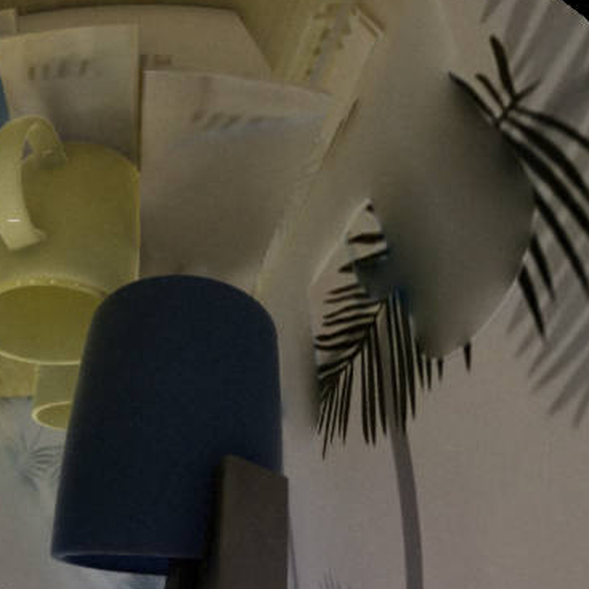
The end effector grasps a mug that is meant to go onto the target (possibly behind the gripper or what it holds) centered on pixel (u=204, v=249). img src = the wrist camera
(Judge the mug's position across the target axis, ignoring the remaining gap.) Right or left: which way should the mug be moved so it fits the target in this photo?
right
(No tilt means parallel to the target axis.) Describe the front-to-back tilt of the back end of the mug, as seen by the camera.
Leaning toward the camera
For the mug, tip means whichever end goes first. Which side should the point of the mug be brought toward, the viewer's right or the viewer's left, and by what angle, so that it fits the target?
The viewer's left, 4°
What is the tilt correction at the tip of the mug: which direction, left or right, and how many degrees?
Left, 4°
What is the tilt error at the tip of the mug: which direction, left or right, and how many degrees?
Right, 4°
